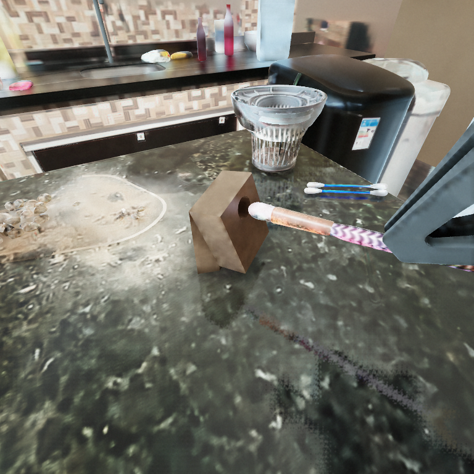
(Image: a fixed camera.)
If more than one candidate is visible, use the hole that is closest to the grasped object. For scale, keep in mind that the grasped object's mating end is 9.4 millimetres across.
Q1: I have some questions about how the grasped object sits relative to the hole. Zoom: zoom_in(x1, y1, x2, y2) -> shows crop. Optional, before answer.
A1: zoom_in(210, 150, 310, 250)
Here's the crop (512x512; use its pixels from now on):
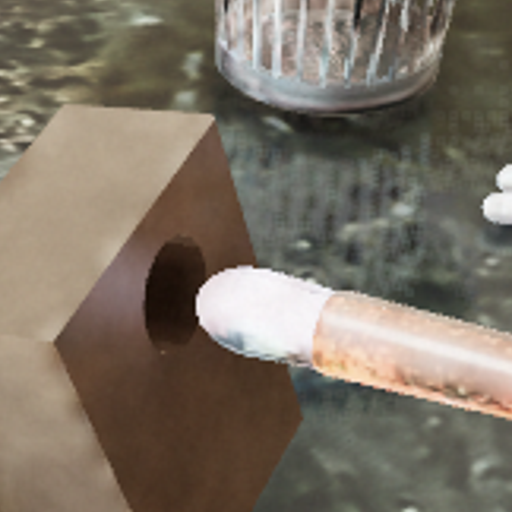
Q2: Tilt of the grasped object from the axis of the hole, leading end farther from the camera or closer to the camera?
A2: Closer
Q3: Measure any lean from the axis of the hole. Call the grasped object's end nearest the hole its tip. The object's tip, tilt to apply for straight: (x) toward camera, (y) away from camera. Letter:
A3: y
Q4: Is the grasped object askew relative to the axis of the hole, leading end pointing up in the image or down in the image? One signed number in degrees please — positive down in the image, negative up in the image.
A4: -5
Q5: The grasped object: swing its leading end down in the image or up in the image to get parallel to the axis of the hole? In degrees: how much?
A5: Down, 5 degrees
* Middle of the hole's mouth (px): [176, 295]
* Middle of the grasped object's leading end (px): [199, 298]
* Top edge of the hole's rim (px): [185, 234]
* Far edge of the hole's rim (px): [205, 299]
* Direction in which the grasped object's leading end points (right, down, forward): [-0.86, -0.27, 0.44]
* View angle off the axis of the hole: 59 degrees
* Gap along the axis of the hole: 2.9 mm
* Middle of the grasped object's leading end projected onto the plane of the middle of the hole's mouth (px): [177, 295]
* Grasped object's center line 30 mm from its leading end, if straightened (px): [458, 337]
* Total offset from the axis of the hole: 0.4 mm
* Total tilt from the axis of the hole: 7 degrees
